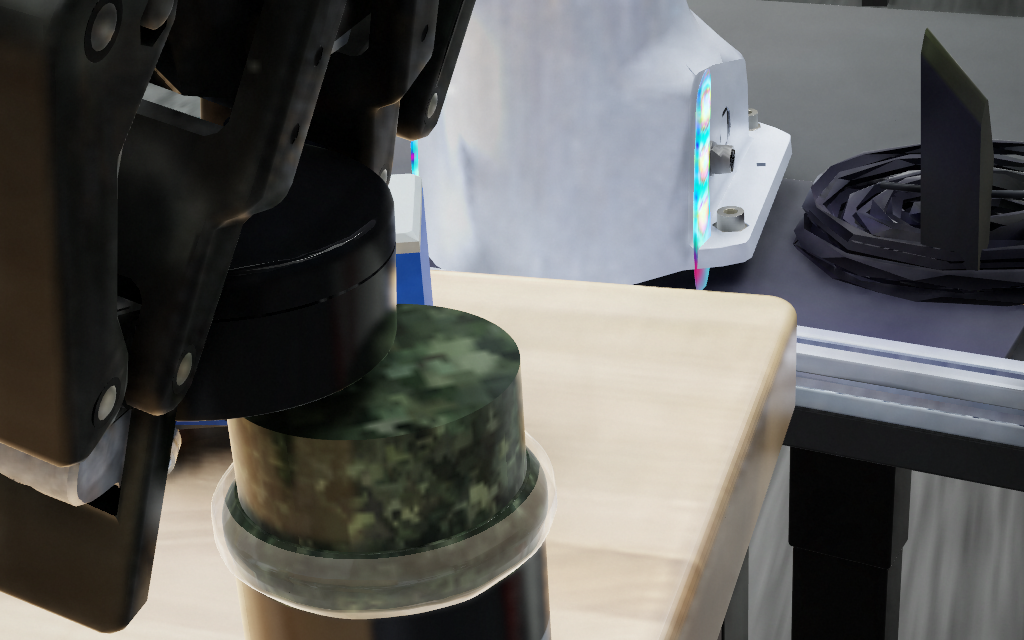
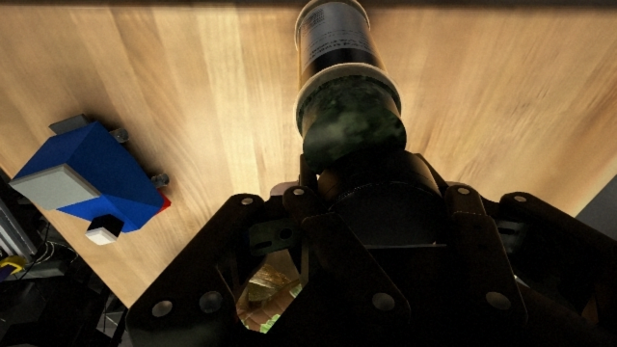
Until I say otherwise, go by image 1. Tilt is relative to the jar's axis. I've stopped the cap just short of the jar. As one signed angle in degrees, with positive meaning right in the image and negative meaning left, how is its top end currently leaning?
4°

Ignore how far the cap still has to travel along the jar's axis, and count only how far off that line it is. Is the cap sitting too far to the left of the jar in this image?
Yes

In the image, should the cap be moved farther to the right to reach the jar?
Yes
